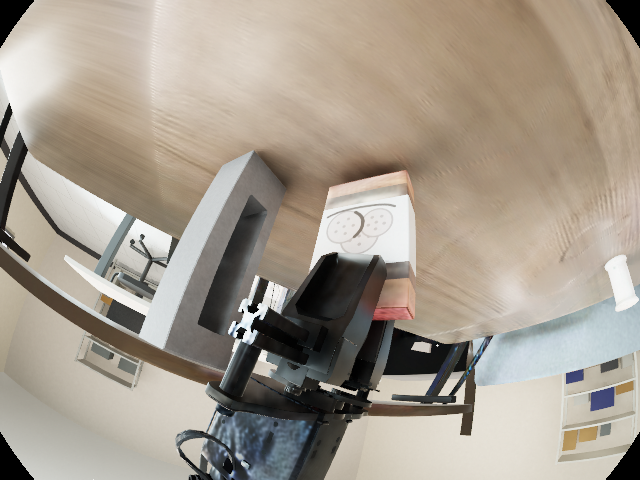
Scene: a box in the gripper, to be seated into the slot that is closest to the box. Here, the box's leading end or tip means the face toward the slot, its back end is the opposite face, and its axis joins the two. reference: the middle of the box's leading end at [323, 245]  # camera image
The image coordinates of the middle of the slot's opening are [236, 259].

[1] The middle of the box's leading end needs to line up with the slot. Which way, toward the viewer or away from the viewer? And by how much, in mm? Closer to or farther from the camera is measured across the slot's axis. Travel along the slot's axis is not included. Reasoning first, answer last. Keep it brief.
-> Leading end at [323, 245], slot at [236, 259]
Gap along the axis ≈ 34.4 mm
Pushed straight in, it lands at [274, 252]
Its miss has a component of 38.3 px away from the viewer
Scale that way ≈ 1.26 px/mm
Offset = 38.3 / 1.26 = 30.4 mm
Final answer: 30.4 mm toward
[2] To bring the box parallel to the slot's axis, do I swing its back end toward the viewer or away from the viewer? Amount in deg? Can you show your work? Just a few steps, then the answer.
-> If it were straight, the box would be seen about 60° from end-on
It's seen about 61° from end-on
Its back end leans 61 - 60 = 1° away from the viewer, so its leading end points toward the viewer
Final answer: 1° toward
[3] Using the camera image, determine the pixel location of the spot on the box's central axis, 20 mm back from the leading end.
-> [359, 241]
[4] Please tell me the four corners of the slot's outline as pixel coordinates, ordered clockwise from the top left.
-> [250, 193], [268, 211], [224, 336], [196, 324]
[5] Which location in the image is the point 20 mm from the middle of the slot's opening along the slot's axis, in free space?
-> [264, 256]
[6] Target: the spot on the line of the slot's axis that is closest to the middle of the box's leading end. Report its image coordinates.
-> [289, 253]
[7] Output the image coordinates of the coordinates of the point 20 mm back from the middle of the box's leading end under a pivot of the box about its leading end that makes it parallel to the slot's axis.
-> [359, 241]
